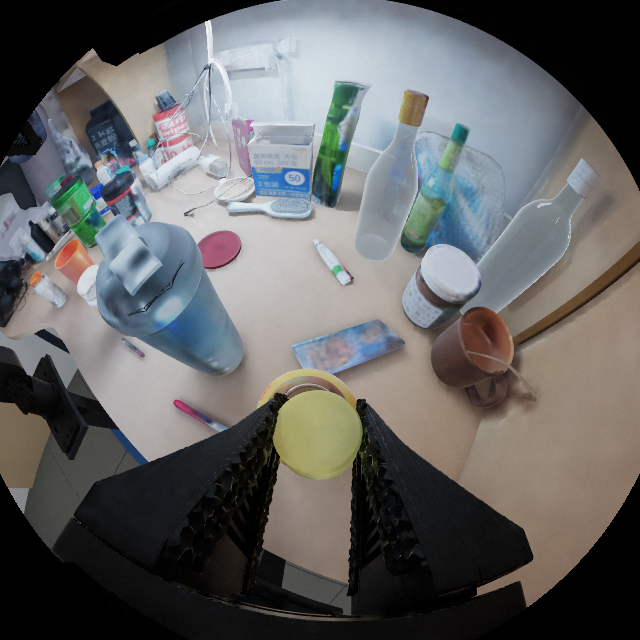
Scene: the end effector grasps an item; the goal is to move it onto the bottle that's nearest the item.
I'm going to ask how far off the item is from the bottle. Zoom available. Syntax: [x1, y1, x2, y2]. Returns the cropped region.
[230, 320, 410, 500]
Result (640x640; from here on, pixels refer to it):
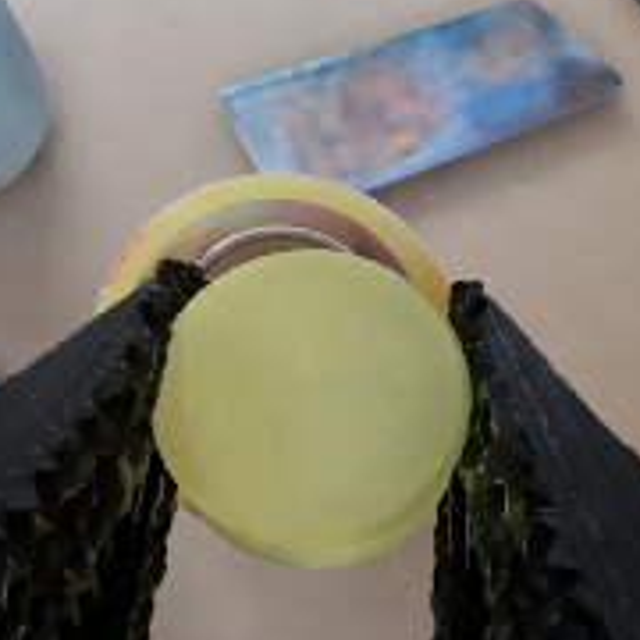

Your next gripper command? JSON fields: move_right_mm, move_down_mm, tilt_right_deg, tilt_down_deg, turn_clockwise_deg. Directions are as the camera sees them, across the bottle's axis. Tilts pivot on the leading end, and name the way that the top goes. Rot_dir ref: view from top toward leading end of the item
{"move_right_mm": -3.7, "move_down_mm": -11.5, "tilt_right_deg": 5, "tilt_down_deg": 16, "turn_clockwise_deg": 0}
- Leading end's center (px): (314, 431)
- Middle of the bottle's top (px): (280, 332)
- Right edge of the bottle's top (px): (387, 332)
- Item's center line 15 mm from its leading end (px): (309, 394)
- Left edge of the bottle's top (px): (172, 329)
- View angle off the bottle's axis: 4°
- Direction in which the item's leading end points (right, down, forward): [0.03, 0.67, 0.74]
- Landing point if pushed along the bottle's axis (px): (312, 429)
